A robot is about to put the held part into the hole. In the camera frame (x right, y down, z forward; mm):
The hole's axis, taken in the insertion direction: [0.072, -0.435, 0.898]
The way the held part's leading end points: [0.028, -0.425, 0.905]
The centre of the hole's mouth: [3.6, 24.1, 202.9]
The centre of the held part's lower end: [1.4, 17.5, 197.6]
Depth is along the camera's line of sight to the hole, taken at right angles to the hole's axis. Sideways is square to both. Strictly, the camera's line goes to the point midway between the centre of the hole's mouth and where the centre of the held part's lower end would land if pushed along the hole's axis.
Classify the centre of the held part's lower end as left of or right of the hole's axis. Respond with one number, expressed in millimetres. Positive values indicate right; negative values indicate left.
-2.8

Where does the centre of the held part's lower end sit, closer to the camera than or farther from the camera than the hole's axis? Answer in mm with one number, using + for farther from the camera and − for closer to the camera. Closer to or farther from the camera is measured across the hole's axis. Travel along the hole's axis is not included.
-8.0

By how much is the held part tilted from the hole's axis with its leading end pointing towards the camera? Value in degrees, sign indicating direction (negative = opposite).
-1
